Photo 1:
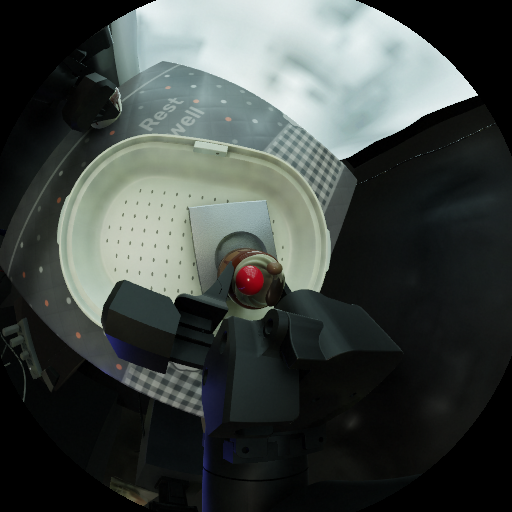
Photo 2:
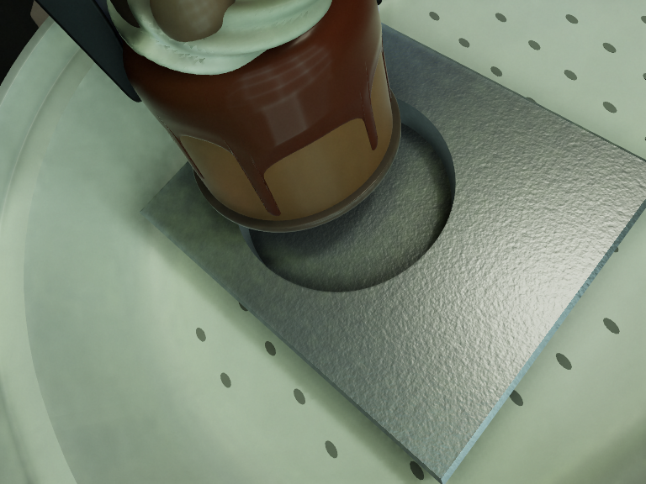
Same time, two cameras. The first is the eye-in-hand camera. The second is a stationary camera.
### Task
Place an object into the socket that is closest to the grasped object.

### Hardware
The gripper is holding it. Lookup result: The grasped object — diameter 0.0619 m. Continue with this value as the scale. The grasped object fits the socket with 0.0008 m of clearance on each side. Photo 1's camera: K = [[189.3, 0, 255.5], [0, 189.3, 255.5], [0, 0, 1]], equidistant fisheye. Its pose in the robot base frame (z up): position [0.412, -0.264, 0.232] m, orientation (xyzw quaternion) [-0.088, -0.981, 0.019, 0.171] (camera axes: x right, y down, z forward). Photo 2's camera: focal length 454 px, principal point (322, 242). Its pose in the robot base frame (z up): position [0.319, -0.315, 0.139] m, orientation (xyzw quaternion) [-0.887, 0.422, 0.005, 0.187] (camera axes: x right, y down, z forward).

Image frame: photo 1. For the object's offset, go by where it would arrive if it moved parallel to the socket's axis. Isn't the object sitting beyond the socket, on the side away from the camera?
Yes

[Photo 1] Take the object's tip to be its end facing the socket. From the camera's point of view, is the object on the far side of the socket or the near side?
The far side

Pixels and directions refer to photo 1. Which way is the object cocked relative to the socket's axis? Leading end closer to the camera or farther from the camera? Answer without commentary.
farther

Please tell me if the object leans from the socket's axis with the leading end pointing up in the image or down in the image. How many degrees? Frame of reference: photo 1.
up, 5 deg
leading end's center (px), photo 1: (244, 275)
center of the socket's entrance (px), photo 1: (242, 258)
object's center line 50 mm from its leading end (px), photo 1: (258, 281)
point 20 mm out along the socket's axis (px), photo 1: (247, 257)
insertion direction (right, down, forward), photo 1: [-0.33, 0.07, 0.94]
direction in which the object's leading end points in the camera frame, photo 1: [-0.30, -0.02, 0.95]
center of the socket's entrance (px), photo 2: (339, 182)
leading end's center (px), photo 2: (293, 138)
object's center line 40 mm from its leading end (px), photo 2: (246, 23)
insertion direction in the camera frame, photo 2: [0.17, 0.33, 0.93]
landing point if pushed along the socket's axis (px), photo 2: (296, 145)
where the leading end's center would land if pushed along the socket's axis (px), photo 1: (243, 274)

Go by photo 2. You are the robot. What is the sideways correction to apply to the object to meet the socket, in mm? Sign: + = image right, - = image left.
+8.2 mm
